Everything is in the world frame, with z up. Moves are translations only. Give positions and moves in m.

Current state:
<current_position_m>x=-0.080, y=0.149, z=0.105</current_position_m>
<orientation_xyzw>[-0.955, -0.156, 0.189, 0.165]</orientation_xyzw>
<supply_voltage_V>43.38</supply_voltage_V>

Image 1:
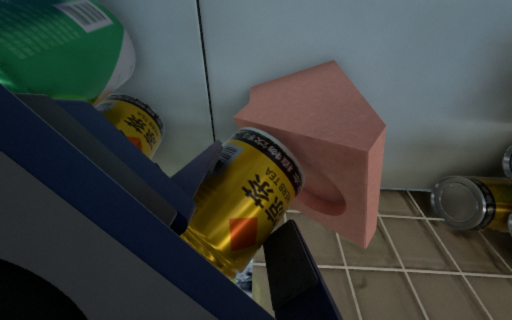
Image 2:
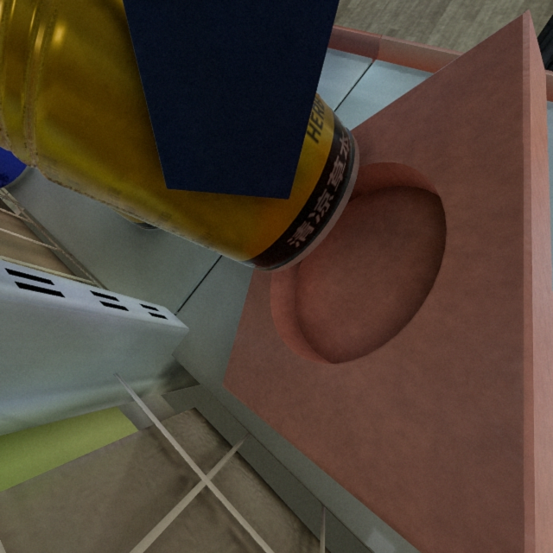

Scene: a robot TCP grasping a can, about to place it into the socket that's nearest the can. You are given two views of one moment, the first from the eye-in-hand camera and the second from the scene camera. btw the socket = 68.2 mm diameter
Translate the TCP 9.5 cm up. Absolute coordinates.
x=-0.080, y=0.149, z=0.200
